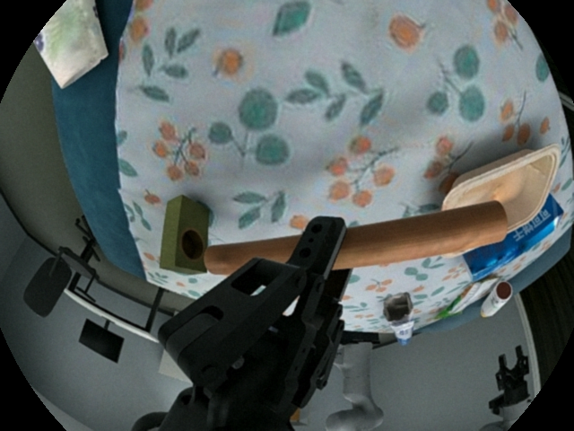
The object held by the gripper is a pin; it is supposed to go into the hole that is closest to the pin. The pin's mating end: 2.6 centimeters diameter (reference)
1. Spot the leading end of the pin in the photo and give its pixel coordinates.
(213, 259)

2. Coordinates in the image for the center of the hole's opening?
(192, 244)

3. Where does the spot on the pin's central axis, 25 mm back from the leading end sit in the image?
(234, 258)

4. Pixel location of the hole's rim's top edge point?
(189, 230)

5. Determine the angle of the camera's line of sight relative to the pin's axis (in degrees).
43

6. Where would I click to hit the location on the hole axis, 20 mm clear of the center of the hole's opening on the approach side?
(206, 241)

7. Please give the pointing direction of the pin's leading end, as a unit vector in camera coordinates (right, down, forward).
[-0.89, 0.17, 0.43]

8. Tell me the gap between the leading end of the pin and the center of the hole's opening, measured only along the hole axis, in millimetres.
29

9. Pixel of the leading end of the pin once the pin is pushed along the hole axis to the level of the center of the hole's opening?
(192, 263)

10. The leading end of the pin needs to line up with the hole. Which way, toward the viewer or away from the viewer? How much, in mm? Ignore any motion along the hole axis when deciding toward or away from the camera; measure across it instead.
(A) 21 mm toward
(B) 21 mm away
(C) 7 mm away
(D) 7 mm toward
C

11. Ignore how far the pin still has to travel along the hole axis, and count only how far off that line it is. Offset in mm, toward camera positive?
7 mm

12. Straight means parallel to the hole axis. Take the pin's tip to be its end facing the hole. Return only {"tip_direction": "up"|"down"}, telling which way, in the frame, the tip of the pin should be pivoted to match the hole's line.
{"tip_direction": "down"}

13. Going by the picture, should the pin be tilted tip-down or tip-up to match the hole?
tip-down

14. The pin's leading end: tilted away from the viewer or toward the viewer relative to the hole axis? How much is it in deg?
5 degrees away

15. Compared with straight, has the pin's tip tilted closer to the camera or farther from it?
Farther from the camera.

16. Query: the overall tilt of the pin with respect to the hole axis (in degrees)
7
